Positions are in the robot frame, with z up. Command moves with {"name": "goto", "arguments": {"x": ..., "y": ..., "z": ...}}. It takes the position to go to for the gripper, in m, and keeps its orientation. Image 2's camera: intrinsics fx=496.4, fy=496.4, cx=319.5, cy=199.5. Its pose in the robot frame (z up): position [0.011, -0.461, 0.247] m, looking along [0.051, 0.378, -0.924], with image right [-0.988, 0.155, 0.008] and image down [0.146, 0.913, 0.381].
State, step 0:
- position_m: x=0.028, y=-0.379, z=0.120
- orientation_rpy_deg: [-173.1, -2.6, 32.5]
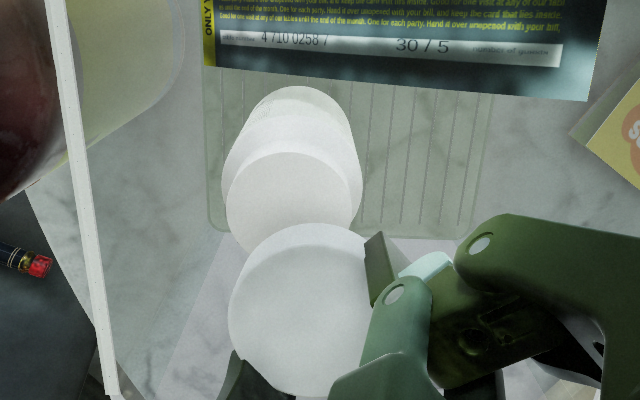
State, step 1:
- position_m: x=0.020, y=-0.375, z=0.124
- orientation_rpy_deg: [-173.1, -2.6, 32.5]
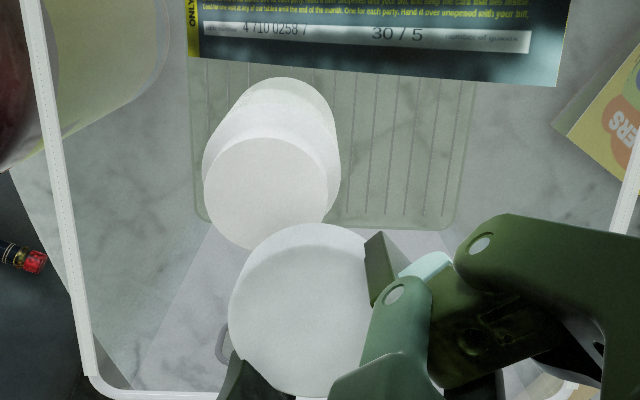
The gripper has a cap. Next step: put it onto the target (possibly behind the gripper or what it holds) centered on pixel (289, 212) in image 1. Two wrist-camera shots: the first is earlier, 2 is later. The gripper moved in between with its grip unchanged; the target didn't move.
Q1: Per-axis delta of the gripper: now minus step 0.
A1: x=-0.008, y=0.004, z=0.004

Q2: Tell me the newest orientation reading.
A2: [-173.1, -2.6, 32.5]
